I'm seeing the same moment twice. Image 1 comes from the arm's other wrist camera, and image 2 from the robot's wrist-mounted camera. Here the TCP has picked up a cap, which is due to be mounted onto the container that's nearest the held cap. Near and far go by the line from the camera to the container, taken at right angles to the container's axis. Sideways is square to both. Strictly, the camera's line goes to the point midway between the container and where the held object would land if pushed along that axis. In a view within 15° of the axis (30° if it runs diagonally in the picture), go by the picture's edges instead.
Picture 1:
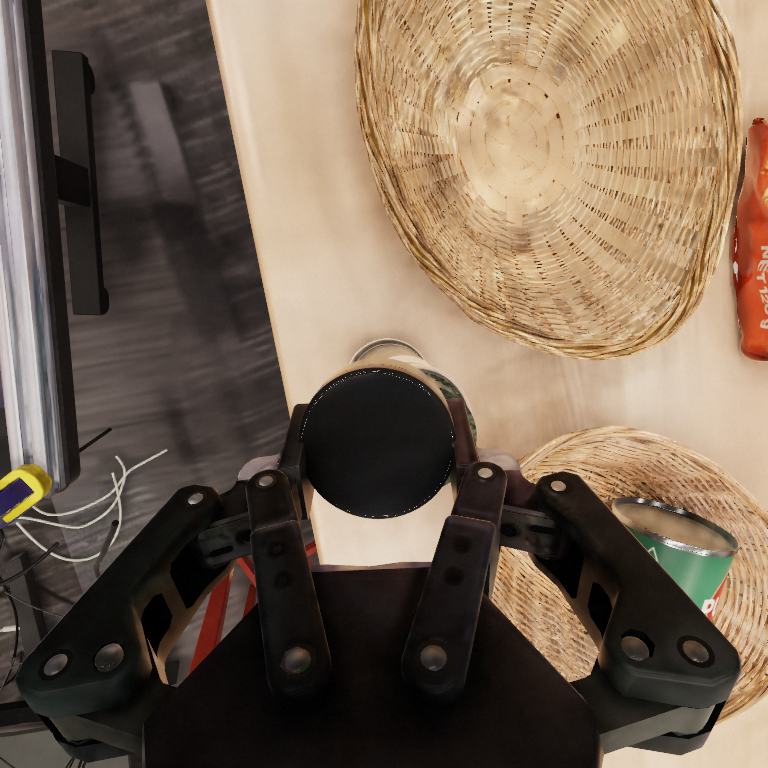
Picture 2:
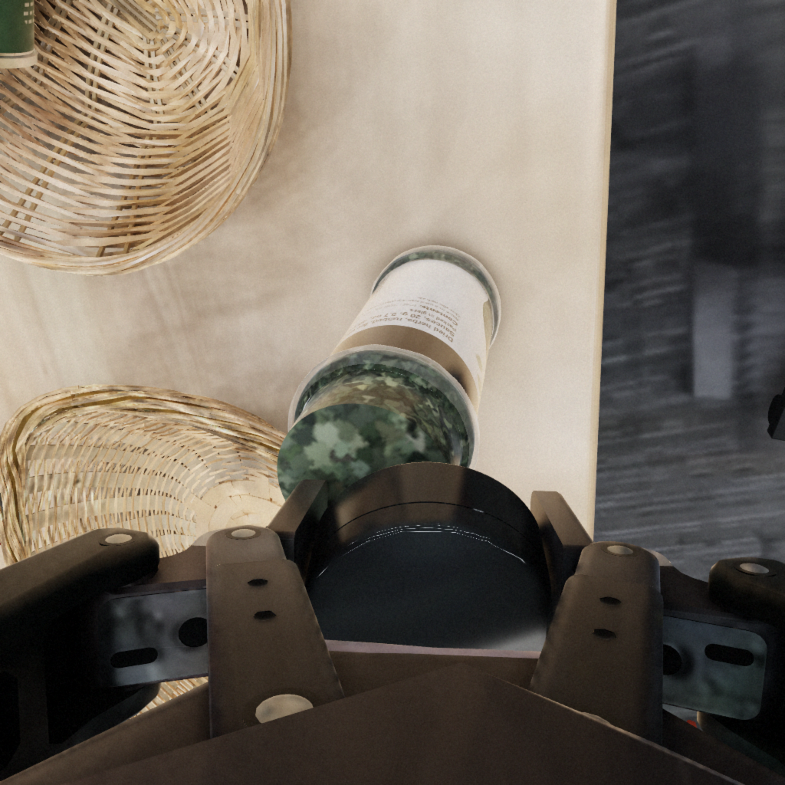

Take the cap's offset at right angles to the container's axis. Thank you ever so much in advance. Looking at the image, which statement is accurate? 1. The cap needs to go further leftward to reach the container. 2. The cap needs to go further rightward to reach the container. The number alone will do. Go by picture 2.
1
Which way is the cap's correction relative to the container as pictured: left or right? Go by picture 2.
Left
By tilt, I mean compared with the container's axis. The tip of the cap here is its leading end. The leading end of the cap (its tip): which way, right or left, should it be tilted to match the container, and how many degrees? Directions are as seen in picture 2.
Right, 8.6°
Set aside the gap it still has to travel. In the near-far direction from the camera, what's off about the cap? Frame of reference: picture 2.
It's too far from the camera.
